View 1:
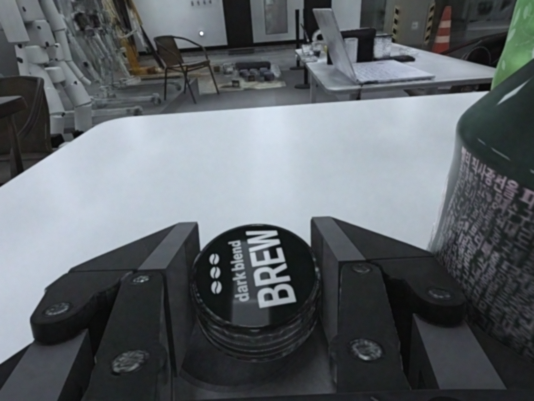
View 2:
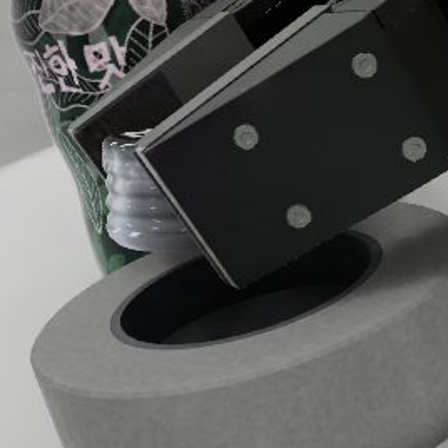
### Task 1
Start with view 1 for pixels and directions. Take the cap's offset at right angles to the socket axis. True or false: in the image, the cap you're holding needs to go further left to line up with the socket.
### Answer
True
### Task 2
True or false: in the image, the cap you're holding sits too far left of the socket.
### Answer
False
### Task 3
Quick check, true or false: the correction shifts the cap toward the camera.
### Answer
False
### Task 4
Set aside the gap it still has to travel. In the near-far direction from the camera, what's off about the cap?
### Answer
It's too near the camera.
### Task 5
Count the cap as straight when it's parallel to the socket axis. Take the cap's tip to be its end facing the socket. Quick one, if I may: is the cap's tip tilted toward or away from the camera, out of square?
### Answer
Away
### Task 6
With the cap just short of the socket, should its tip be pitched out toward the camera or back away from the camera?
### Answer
Out toward the camera
